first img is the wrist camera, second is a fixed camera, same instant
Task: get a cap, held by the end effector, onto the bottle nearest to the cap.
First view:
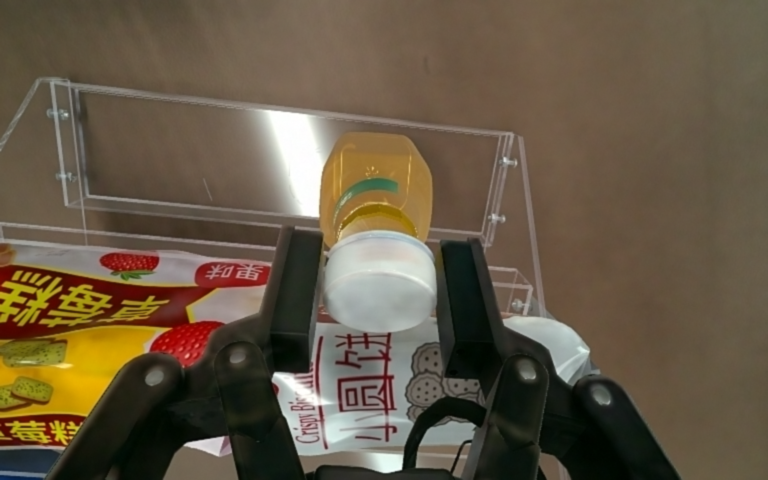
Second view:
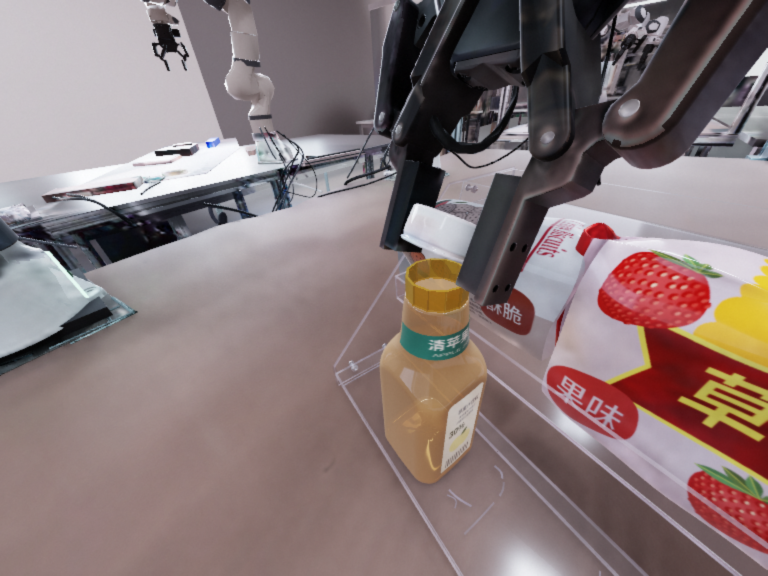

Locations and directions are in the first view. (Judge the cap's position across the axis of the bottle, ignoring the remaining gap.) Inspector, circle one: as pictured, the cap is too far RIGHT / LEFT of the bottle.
Right
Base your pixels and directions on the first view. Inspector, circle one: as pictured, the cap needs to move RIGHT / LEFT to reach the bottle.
Left
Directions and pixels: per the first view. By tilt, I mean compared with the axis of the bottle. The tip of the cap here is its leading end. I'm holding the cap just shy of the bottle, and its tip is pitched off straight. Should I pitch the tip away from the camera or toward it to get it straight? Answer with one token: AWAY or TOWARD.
AWAY
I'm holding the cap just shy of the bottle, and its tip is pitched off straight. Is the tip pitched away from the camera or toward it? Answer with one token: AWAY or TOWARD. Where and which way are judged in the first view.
TOWARD
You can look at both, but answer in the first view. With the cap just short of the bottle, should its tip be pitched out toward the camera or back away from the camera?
Back away from the camera
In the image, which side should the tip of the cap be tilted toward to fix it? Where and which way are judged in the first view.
Left
